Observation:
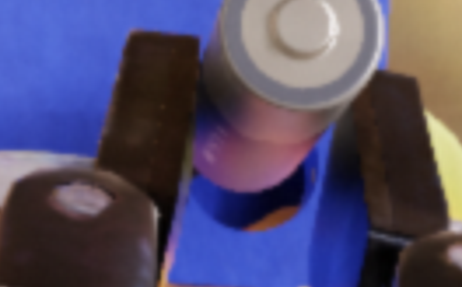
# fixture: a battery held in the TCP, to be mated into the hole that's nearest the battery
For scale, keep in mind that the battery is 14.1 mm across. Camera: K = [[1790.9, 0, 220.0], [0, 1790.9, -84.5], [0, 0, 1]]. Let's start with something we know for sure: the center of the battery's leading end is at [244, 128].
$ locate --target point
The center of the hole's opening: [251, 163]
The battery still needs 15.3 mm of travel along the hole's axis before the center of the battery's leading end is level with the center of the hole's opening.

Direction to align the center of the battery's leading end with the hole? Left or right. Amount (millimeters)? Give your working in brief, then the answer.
Leading end at [244, 128], hole at [251, 163]
Gap along the axis ≈ 15.3 mm
Pushed straight in, it lands at [232, 149]
Its miss has a component of 18.8 px left
Scale that way ≈ 8.44 px/mm
Offset = 18.8 / 8.44 = 2.2 mm
Answer: 2.2 mm right
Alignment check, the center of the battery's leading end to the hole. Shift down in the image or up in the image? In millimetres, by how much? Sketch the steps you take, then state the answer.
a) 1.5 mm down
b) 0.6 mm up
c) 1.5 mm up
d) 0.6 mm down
Leading end at [244, 128], hole at [251, 163]
Gap along the axis ≈ 15.3 mm
Pushed straight in, it lands at [232, 149]
Its miss has a component of 13.0 px up in the image
Scale that way ≈ 8.46 px/mm
Offset = 13.0 / 8.46 = 1.5 mm
Answer: a
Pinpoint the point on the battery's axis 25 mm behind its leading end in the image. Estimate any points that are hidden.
[269, 83]
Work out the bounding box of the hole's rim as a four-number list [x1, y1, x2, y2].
[183, 96, 318, 231]
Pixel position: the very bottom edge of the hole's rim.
[251, 231]
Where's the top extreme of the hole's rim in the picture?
[251, 95]
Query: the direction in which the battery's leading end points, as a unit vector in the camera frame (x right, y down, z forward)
[-0.08, 0.29, 0.95]
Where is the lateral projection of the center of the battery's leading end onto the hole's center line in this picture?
[264, 142]
